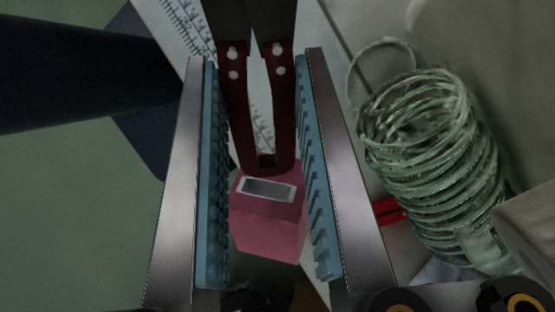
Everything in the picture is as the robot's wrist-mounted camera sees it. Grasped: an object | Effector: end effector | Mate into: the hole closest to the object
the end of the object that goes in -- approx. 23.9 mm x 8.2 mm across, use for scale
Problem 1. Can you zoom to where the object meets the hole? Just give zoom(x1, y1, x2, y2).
zoom(120, 0, 400, 280)
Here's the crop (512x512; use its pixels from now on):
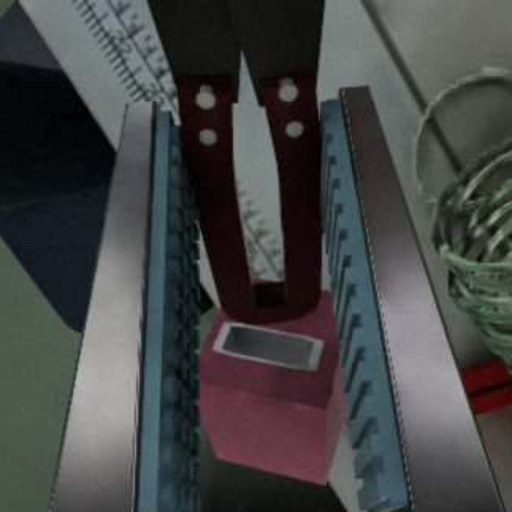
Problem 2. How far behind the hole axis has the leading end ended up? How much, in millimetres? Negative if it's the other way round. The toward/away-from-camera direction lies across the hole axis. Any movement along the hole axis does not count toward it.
-1
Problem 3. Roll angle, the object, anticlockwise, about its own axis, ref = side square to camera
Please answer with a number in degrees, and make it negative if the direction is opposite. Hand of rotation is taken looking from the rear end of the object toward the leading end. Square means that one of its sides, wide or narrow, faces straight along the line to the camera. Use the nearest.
-1
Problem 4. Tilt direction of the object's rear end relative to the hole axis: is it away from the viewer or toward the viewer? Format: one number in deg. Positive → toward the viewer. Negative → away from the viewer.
6
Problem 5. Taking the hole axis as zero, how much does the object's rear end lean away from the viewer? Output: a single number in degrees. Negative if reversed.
-6
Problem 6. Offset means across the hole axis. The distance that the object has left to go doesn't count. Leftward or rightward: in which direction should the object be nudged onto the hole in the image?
Leftward
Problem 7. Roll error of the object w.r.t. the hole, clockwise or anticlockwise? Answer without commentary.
anticlockwise
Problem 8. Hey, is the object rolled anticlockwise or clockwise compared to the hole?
anticlockwise
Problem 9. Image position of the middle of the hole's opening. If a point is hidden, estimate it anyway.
[267, 345]
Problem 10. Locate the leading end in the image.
[272, 311]
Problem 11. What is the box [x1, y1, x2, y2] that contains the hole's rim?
[220, 324, 314, 368]
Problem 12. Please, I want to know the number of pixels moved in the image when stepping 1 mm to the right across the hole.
3.5
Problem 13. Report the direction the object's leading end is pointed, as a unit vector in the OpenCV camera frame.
[0.03, 0.57, 0.82]
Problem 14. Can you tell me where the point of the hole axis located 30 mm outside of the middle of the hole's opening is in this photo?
[257, 274]
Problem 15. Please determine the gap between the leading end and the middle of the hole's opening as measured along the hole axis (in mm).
16
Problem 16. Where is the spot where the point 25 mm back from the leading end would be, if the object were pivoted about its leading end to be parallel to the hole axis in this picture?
[263, 242]
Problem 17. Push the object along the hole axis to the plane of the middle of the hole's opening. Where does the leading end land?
[276, 346]
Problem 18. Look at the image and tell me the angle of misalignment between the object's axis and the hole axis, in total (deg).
6
